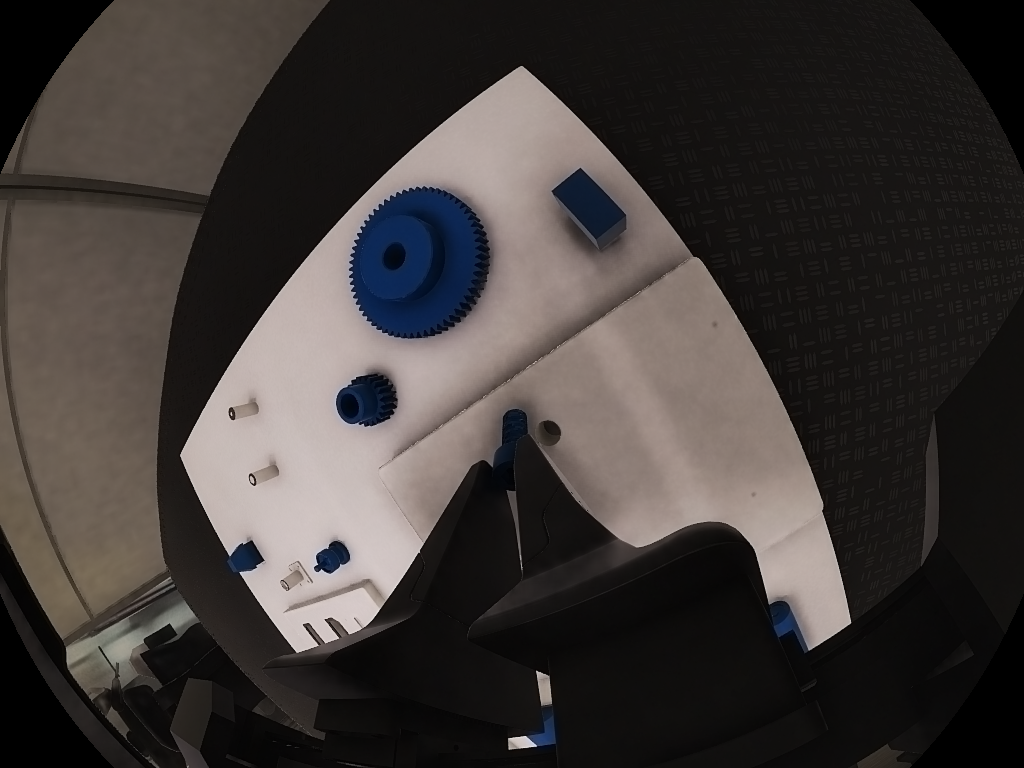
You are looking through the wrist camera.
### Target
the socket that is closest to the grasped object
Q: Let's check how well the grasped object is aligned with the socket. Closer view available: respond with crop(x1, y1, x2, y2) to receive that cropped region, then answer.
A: crop(440, 330, 590, 480)
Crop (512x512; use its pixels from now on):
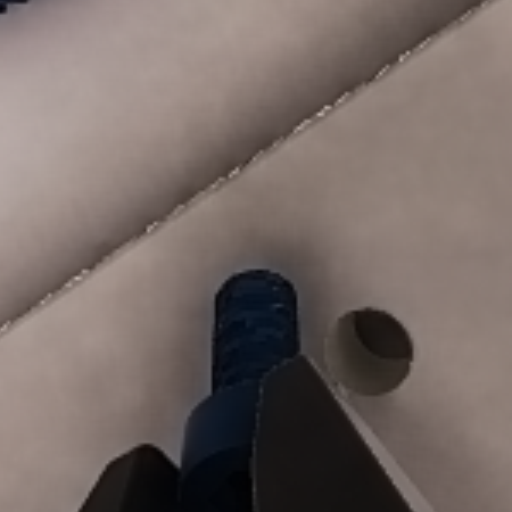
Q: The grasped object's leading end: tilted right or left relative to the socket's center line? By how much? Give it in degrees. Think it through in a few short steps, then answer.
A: Leading end at x=256, y=301
10 mm back along its center line: x=256, y=364
If it were straight, that would be at x=225, y=324
The difference has a component of 27.2 px right
At about 10.32 px/mm, that's 27.2 / 10.32 = 2.6 mm
Its tail end leans asin(2.6 / 10) = 15° that way, so its leading end points left
Answer: Left, 15°
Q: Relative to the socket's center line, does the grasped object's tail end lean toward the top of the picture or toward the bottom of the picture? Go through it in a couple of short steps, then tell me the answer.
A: Leading end at x=256, y=301
10 mm back along its center line: x=256, y=364
If it were straight, that would be at x=225, y=324
The difference has a component of 40.6 px toward the bottom of the picture
At about 10.36 px/mm, that's 40.6 / 10.36 = 3.9 mm
Its tail end leans asin(3.9 / 10) = 23° that way, so its leading end points toward the top of the picture
Answer: Down
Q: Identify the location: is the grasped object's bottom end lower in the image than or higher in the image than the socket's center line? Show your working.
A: Leading end at x=256, y=301, socket at x=367, y=352
Gap along the axis ≈ 3.5 mm
Pushed straight in, it lands at x=265, y=293
Its miss has a component of 52.0 px toward the top of the picture
Scale that way ≈ 9.54 px/mm
Offset = 52.0 / 9.54 = 5.5 mm
Answer: Higher
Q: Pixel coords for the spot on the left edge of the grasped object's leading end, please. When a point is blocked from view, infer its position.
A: x=214, y=304
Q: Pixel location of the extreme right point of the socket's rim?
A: x=412, y=355
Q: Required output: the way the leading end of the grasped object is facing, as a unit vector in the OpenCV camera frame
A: [0.00, -0.52, 0.86]
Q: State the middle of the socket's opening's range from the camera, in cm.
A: 13.2 cm
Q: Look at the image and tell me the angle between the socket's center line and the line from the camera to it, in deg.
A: 19°
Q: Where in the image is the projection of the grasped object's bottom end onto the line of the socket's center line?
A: x=360, y=361
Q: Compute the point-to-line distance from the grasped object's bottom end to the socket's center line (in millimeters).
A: 12.1 mm
